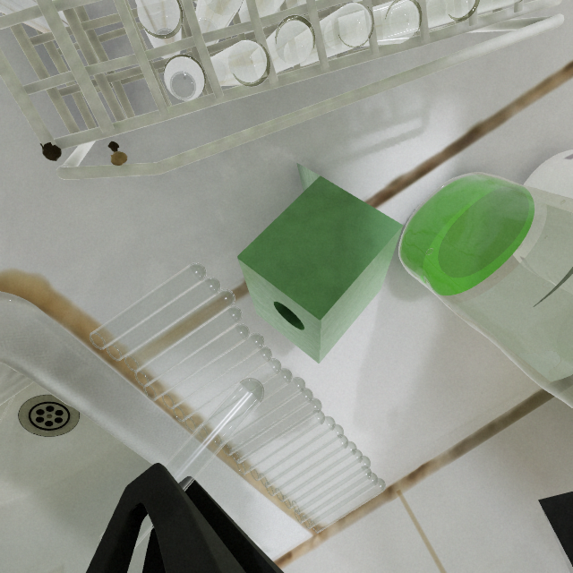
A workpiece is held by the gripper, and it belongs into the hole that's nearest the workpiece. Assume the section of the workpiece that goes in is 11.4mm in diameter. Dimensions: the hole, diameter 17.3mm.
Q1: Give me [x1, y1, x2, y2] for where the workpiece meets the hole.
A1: [180, 260, 410, 490]
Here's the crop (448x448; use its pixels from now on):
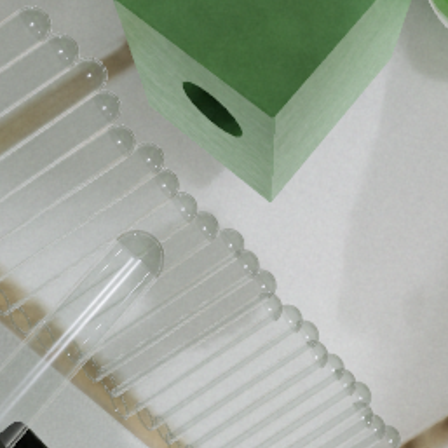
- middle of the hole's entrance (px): [212, 109]
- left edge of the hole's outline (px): [182, 82]
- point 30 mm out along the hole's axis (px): [116, 214]
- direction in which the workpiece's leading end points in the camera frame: [0.66, -0.69, 0.31]
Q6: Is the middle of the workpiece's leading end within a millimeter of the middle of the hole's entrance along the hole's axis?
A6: no
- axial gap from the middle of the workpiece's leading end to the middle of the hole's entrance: 2.85 cm
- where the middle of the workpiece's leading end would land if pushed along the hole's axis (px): [248, 131]
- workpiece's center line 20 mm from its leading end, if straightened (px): [85, 317]
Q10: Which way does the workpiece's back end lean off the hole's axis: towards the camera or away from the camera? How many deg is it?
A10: 0 deg
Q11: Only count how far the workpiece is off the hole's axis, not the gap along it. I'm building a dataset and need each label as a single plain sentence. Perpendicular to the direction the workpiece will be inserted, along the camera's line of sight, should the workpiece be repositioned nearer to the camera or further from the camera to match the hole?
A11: It should be repositioned further from the camera.
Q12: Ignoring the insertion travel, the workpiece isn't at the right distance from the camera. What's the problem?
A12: It's too close to the camera.
